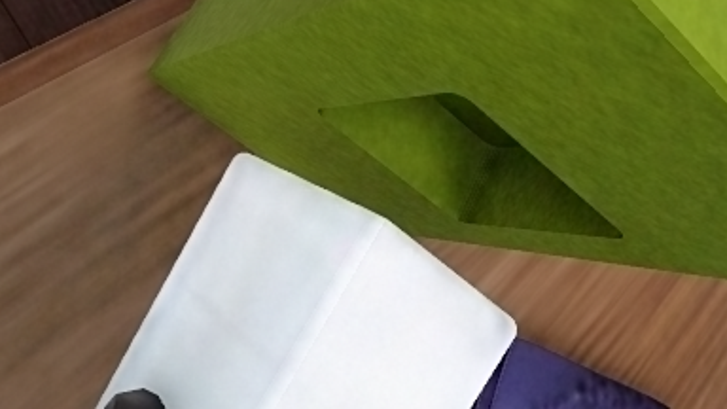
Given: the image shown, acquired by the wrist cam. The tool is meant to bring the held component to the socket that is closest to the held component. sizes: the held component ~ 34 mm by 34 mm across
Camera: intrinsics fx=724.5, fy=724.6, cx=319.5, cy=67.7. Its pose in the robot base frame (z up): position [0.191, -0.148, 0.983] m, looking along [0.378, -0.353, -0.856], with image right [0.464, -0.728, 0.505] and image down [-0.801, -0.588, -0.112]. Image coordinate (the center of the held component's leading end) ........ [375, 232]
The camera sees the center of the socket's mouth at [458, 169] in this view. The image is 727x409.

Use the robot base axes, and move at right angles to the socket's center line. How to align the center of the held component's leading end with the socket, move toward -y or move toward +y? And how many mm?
5.7 mm -y
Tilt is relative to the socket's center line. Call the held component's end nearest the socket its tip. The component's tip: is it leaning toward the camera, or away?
toward
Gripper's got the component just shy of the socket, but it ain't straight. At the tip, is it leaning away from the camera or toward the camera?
Toward
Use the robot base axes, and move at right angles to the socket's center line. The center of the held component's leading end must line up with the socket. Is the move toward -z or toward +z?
+z
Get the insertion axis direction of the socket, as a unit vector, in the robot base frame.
[1.00, 0.00, 0.00]
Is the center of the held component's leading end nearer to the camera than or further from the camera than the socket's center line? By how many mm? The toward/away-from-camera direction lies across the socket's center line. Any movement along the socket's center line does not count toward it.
0.3 mm nearer
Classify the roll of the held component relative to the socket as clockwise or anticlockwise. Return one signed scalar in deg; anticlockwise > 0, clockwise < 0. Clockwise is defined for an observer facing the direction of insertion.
-14
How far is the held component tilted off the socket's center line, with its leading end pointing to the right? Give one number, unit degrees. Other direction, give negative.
4
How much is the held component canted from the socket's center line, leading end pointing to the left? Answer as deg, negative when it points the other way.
-4
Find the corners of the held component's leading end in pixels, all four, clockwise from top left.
[235, 144], [387, 215], [527, 326], [367, 242]
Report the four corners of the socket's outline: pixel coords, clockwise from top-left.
[312, 109], [459, 90], [630, 240], [457, 222]
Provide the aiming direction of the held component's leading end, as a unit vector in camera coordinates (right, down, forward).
[0.53, -0.81, 0.24]
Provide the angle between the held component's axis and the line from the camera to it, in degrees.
85
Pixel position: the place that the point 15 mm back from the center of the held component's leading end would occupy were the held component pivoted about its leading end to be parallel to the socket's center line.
[327, 331]
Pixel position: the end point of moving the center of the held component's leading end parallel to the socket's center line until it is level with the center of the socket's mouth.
[416, 148]
